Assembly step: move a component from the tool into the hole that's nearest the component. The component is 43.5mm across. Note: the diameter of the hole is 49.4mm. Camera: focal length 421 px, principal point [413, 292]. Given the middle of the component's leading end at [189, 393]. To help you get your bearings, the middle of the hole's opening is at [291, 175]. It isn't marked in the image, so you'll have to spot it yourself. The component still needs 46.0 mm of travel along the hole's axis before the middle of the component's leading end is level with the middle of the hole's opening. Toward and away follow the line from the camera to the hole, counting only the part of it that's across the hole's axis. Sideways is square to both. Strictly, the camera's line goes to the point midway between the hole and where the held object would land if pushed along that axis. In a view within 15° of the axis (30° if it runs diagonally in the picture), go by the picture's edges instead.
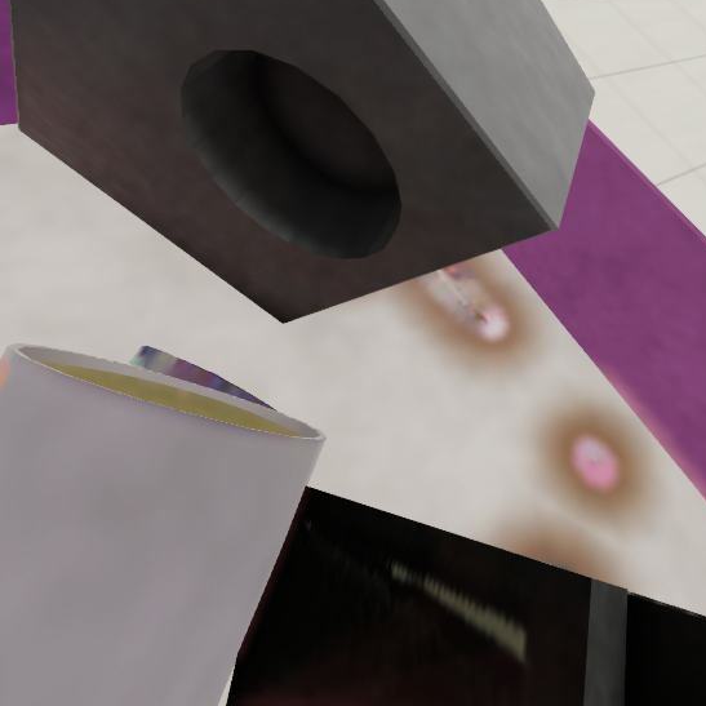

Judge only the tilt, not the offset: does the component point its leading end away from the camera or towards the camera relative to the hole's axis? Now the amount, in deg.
towards, 12 degrees
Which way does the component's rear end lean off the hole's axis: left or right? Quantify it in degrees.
right, 13 degrees
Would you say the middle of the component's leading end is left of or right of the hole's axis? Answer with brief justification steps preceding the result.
Leading end at [189, 393], hole at [291, 175]
Gap along the axis ≈ 46.0 mm
Pushed straight in, it lands at [331, 199]
Its miss has a component of 46.3 px right
Scale that way ≈ 5.04 px/mm
Offset = 46.3 / 5.04 = 9.2 mm
So: right
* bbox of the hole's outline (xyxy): [180, 50, 400, 258]
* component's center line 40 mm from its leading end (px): [48, 701]
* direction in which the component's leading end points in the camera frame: [0.30, -0.91, 0.27]
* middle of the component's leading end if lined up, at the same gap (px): [131, 363]
